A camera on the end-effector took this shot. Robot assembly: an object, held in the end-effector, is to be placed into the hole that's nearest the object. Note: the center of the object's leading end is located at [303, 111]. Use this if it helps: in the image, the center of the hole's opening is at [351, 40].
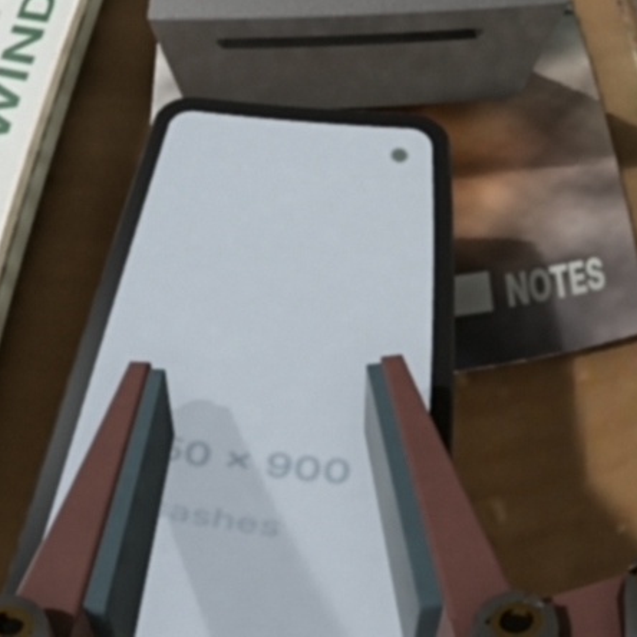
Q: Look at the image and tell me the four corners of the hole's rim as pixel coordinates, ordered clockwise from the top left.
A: [215, 38], [485, 27], [481, 38], [218, 49]
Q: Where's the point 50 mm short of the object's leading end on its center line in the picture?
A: [280, 267]
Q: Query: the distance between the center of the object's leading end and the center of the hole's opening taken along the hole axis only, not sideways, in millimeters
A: 25.2 mm
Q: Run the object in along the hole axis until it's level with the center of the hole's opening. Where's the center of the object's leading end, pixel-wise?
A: [302, 35]
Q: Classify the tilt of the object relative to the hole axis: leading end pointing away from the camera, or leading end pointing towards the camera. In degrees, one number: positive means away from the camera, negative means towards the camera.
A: 15
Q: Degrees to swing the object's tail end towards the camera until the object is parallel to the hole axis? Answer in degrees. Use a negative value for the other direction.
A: -15
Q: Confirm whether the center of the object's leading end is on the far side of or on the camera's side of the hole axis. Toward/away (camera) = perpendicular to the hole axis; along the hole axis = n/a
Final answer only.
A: Camera's side
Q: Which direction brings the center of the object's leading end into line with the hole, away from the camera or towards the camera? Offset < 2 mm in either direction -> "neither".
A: Away
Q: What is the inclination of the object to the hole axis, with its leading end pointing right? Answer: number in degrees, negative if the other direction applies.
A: 6
